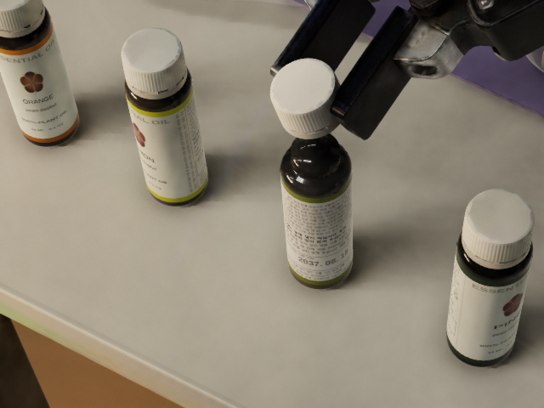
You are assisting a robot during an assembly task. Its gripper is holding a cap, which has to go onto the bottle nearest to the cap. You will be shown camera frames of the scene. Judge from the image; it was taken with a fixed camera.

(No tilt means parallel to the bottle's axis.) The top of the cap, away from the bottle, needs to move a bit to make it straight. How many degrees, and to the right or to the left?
12.7° to the right

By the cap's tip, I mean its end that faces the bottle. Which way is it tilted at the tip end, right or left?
right

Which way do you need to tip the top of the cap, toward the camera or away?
away

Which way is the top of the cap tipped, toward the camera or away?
toward
